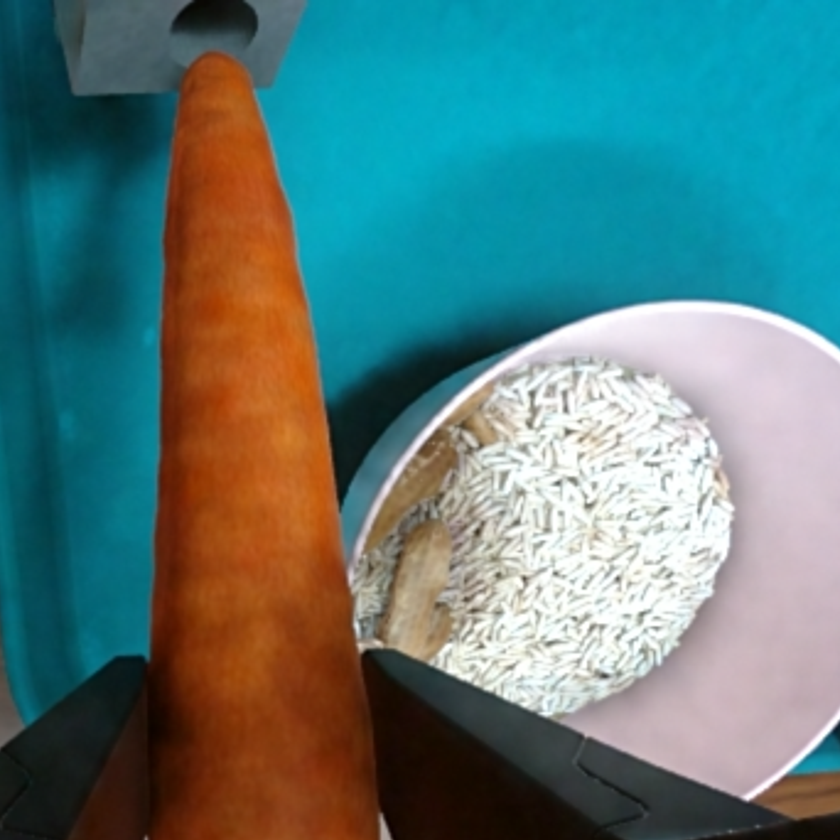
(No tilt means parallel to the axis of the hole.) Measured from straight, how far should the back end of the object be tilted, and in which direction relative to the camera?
2°, away from the camera
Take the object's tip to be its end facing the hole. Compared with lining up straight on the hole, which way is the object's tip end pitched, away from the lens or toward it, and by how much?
Away from the lens, 2°
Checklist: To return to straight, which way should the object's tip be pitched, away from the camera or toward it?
The tip should be pitched 2° toward the camera.
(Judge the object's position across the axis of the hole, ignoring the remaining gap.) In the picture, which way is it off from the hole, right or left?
left
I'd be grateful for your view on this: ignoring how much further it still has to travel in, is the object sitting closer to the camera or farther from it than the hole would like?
farther
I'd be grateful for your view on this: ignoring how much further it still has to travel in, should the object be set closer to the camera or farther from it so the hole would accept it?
closer
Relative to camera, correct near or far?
Near
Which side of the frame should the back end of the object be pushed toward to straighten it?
Right
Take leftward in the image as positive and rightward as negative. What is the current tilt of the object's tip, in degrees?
-9°
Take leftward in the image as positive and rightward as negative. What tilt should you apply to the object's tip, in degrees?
9°
